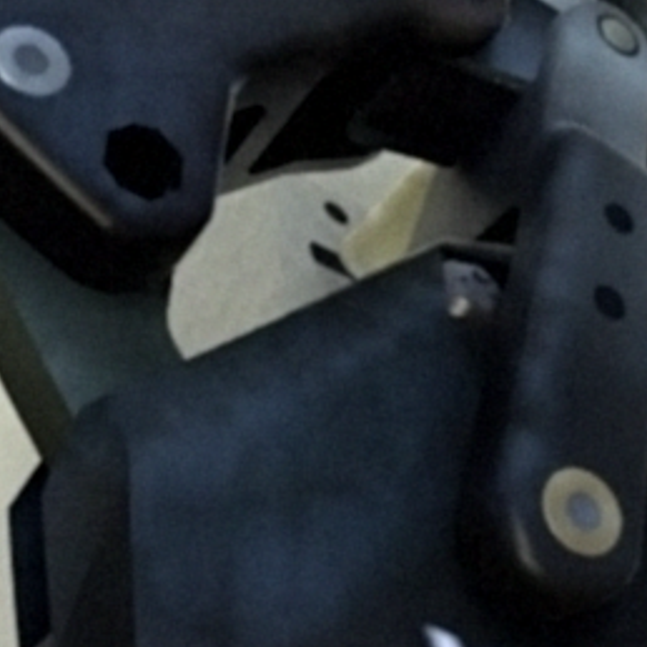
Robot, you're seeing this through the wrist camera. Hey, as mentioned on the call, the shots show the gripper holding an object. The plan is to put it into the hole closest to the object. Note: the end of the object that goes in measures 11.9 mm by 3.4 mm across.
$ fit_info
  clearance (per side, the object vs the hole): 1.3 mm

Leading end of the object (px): [359, 276]
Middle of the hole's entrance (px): [342, 265]
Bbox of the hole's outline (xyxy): [309, 241, 375, 288]
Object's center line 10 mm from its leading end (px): [391, 241]
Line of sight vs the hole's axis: 59°
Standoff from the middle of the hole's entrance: 2.8 mm
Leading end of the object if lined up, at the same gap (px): [352, 255]
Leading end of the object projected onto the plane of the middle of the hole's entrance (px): [350, 286]
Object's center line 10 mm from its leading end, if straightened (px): [394, 240]

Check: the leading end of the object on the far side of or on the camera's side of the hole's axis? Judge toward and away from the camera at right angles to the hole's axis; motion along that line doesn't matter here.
Camera's side

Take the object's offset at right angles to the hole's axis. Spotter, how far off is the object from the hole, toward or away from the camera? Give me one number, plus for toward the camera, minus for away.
+3.6 mm

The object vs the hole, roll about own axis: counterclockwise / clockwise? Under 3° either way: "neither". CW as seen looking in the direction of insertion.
Clockwise

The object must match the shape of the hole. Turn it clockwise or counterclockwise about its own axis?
Counterclockwise

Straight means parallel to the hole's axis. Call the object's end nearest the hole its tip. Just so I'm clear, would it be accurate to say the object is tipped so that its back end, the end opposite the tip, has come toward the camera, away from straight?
Yes

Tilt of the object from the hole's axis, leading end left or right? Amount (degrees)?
1° right
